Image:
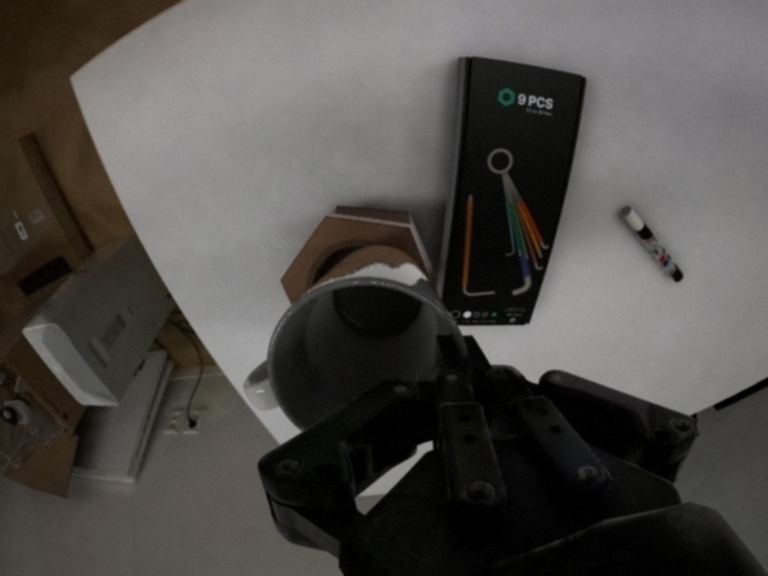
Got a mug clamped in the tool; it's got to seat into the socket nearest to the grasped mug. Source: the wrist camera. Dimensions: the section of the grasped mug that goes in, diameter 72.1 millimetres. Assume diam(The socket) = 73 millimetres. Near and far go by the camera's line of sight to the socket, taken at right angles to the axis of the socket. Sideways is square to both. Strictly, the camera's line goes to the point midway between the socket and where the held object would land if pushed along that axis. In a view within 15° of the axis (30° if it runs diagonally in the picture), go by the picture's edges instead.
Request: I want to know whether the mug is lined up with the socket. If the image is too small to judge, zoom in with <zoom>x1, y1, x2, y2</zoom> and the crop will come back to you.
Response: <zoom>240, 150, 520, 430</zoom>
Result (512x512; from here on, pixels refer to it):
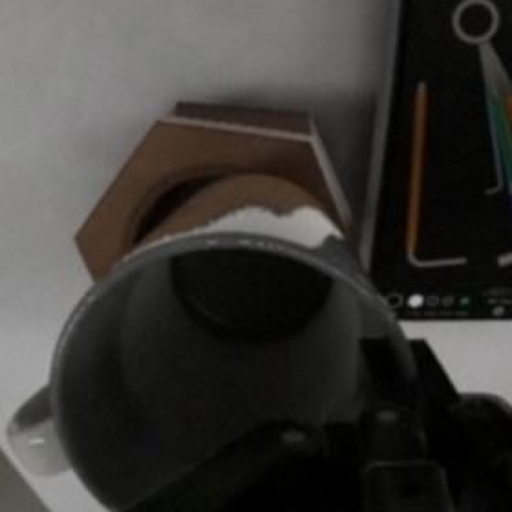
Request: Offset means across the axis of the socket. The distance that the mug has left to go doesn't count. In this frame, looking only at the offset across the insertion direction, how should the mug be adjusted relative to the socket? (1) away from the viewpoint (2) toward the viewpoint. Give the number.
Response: 1
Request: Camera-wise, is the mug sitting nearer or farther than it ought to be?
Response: nearer
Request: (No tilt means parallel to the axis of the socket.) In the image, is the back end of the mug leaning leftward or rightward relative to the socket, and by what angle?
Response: Rightward, 4°
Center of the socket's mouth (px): (215, 261)
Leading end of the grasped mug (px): (253, 260)
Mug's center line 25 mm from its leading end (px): (250, 280)
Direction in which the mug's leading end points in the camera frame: [0.02, -0.26, 0.96]
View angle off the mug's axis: 16 degrees
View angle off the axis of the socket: 18 degrees
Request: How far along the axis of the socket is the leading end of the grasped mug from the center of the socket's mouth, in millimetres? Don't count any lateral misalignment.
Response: Unclear at this size: about 0 to 30 mm. A closer look would help.
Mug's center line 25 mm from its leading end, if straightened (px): (245, 278)
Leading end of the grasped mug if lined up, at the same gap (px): (210, 270)
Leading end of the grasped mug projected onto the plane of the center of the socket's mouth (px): (256, 251)
